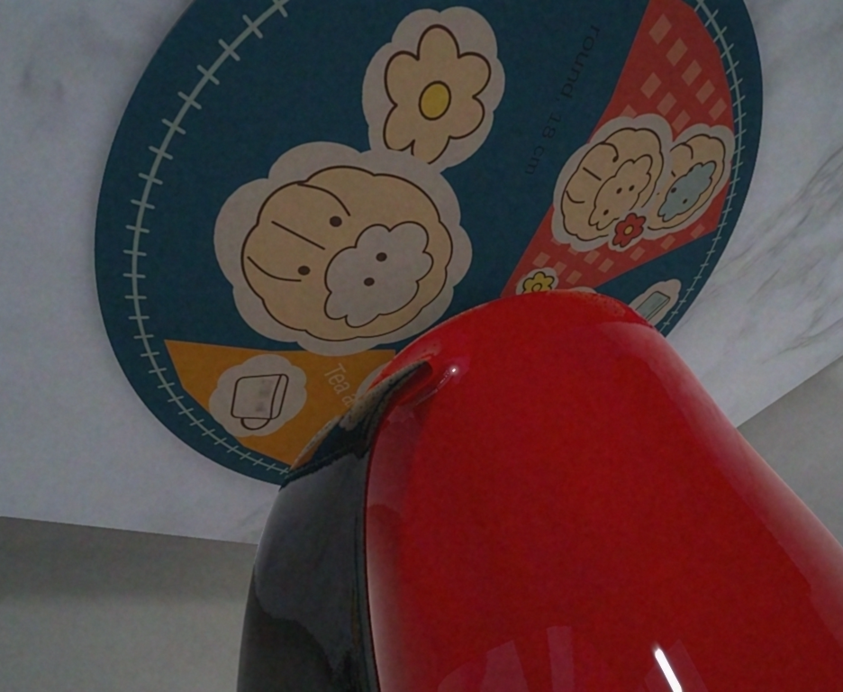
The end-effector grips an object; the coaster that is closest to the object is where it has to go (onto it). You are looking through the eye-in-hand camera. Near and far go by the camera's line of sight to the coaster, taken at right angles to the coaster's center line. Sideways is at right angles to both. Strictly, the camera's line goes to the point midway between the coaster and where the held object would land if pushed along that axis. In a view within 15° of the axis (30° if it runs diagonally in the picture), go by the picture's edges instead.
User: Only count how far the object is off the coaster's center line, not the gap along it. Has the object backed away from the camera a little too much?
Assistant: Yes

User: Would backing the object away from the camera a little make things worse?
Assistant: Yes

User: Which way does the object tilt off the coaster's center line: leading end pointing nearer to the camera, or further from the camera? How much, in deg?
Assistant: 1° nearer
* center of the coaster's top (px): (486, 306)
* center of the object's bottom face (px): (501, 399)
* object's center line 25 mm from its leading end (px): (539, 482)
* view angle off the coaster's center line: 47°
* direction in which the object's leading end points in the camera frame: [-0.30, -0.72, 0.63]
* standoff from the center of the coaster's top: 26 mm
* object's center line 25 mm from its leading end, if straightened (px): (547, 477)
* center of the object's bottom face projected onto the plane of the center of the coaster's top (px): (466, 337)
